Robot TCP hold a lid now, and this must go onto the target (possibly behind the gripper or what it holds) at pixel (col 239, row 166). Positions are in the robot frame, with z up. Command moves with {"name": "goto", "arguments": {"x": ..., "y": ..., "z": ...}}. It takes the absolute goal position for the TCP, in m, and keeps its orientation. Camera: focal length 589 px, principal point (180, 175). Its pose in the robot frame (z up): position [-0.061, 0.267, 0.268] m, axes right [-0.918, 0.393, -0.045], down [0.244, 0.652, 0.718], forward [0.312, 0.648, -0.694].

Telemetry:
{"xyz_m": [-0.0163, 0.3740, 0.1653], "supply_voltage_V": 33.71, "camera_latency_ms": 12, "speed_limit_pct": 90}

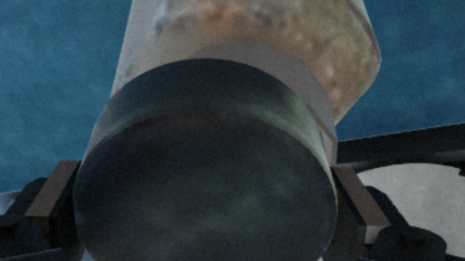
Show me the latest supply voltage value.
33.71 V

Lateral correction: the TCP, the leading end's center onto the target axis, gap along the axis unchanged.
{"name": "goto", "arguments": {"x": -0.0223, "y": 0.3847, "z": 0.1653}}

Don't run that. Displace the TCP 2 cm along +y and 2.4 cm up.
{"name": "goto", "arguments": {"x": -0.0163, "y": 0.3940, "z": 0.1893}}
